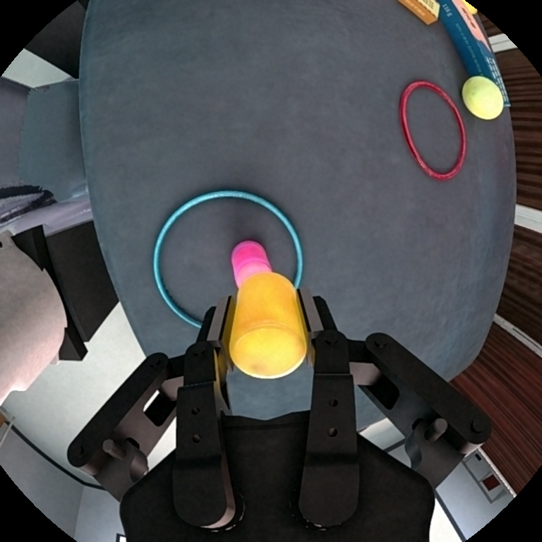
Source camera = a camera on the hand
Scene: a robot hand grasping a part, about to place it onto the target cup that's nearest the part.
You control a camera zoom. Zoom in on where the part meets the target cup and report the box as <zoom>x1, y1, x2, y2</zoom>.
<zoom>230, 230, 400, 400</zoom>
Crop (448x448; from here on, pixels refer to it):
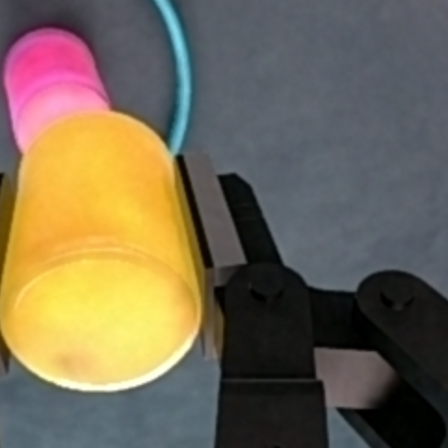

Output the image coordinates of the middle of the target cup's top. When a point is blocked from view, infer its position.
(66, 130)

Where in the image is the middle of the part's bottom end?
(97, 183)

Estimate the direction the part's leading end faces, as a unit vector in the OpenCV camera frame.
[-0.02, -0.36, 0.93]

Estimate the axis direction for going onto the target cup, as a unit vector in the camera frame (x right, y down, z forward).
[-0.18, -0.35, 0.92]

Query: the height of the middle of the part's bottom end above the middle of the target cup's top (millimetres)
28 mm

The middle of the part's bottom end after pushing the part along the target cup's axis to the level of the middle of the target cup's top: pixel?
(80, 136)

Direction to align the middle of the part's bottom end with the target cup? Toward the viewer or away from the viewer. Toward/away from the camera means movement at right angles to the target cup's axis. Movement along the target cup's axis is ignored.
toward

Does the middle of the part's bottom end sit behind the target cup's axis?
yes
